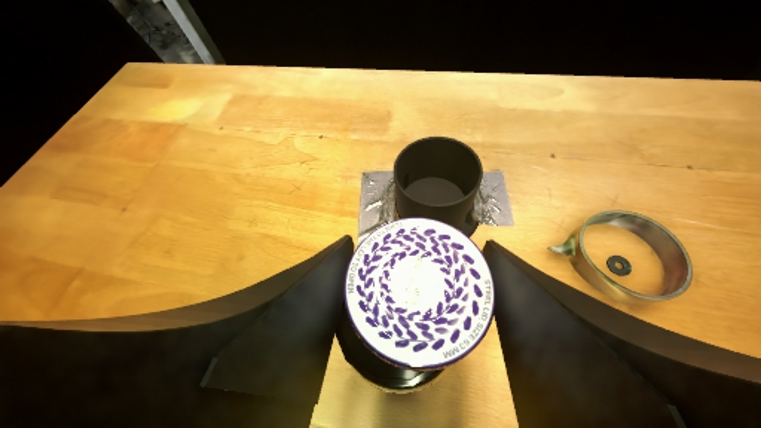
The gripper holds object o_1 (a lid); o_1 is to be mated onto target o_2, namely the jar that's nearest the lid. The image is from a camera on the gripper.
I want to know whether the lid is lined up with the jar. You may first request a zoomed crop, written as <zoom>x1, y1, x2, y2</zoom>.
<zoom>280, 138, 570, 428</zoom>
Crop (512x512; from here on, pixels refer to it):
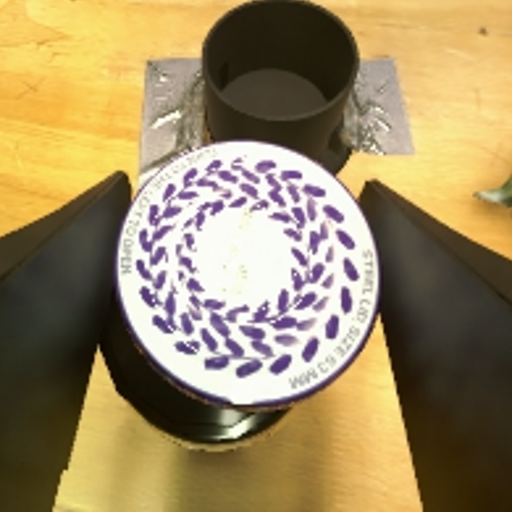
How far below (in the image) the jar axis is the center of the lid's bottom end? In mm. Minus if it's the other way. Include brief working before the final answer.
Lower end at [242, 263], jar at [204, 304]
Gap along the axis ≈ 6.0 mm
Pushed straight on, it lands at [242, 268]
Its miss has a component of 35.4 px toward the top of the picture
Scale that way ≈ 3.85 px/mm
Offset = 35.4 / 3.85 = 9.2 mm
Final answer: -9.2
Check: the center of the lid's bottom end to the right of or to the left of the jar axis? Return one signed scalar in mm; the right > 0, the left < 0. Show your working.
Lower end at [242, 263], jar at [204, 304]
Gap along the axis ≈ 6.0 mm
Pushed straight on, it lands at [242, 268]
Its miss has a component of 39.4 px to the right
Scale that way ≈ 3.72 px/mm
Offset = 39.4 / 3.72 = 10.6 mm
Final answer: +10.6
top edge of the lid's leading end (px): [235, 150]
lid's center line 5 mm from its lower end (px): [242, 258]
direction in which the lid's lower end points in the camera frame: [0.10, 0.50, 0.86]
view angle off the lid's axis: 14°
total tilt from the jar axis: 2°
